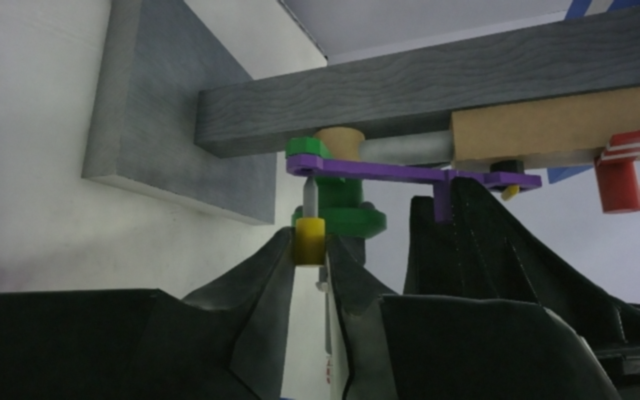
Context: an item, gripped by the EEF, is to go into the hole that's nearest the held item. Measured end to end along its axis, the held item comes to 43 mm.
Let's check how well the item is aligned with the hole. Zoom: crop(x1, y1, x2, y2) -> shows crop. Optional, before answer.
crop(260, 140, 360, 240)
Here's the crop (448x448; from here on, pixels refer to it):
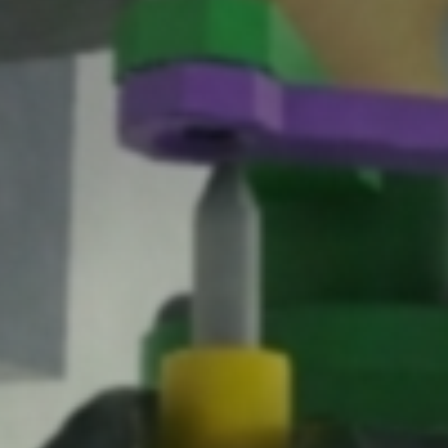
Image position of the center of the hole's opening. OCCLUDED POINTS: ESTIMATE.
[202, 141]
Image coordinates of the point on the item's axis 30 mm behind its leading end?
[225, 437]
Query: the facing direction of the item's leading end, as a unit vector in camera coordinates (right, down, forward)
[0.00, -0.96, 0.29]
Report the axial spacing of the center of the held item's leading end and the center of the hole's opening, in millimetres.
2 mm
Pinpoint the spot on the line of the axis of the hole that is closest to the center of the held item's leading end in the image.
[201, 161]
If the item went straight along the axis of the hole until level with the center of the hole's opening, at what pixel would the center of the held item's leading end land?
[227, 143]
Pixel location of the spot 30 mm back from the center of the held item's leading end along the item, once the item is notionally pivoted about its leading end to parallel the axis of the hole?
[222, 440]
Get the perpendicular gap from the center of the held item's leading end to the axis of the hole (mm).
3 mm
